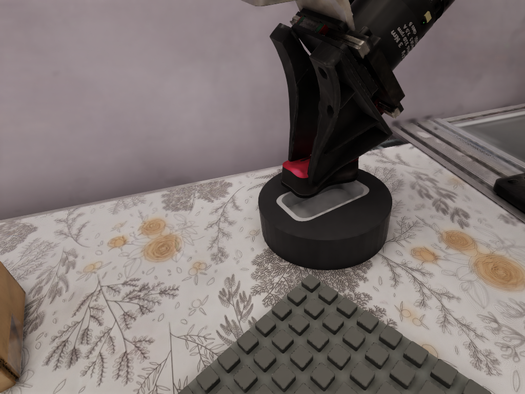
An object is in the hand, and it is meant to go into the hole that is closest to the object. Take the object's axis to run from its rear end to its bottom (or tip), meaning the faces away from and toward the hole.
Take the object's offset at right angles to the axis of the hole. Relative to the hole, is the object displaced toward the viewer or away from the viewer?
Away from the viewer
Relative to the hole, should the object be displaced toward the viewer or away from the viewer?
Toward the viewer
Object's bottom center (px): [319, 180]
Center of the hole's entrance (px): [322, 194]
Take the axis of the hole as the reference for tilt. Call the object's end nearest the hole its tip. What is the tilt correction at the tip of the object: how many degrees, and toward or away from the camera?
1.9° away from the camera
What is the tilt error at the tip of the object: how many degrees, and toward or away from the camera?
1.9° toward the camera
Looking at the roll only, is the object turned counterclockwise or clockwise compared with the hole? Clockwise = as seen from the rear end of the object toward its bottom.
Counterclockwise
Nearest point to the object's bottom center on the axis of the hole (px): [322, 187]
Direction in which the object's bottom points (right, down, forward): [0.01, 0.83, 0.56]
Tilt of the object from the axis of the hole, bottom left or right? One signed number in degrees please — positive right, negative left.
-4.9
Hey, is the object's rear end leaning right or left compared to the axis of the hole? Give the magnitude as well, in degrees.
4.9 degrees right
